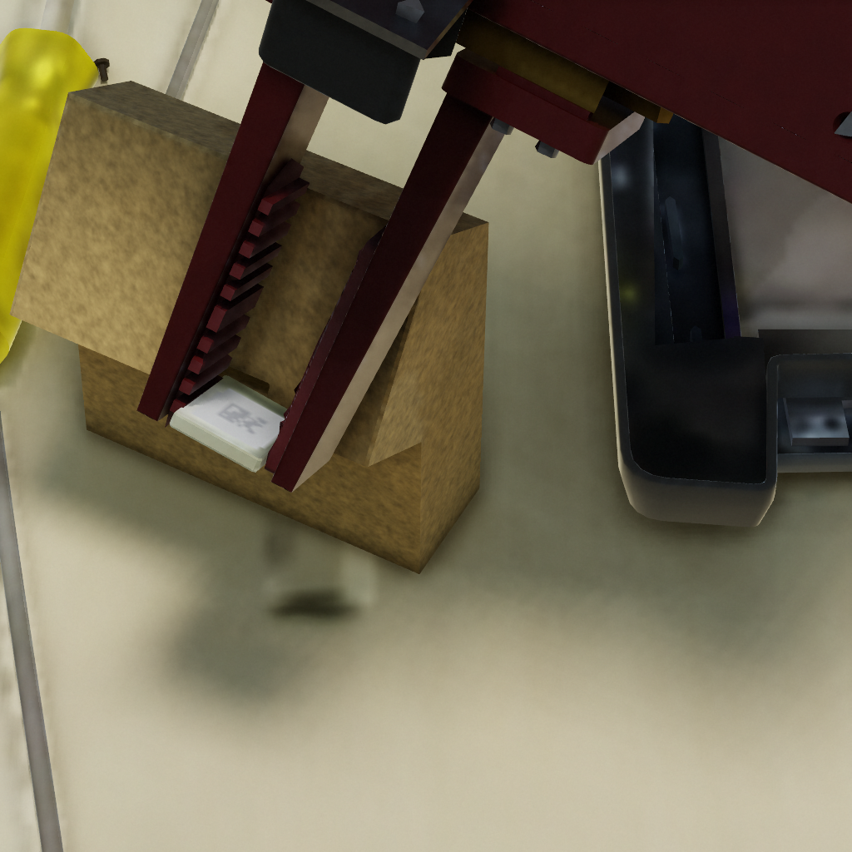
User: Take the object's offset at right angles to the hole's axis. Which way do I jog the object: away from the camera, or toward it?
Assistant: away
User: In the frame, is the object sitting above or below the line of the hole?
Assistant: Below
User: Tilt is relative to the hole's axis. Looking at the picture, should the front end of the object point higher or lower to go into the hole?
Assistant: lower
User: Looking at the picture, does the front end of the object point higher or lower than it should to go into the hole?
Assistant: higher
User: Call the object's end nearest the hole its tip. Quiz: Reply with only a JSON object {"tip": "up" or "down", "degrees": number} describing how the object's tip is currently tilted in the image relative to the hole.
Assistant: {"tip": "up", "degrees": 6}
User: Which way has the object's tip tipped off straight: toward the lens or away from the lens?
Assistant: Away from the lens, by 4°.
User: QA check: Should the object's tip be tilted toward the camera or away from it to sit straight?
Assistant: The tip should be tilted 4° toward the camera.
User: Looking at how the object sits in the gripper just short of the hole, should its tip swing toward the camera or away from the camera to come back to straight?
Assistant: Its tip should swing 4° toward the camera.
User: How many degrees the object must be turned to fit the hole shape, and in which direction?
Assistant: 9° counterclockwise
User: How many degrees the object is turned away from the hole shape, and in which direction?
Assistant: 9° clockwise
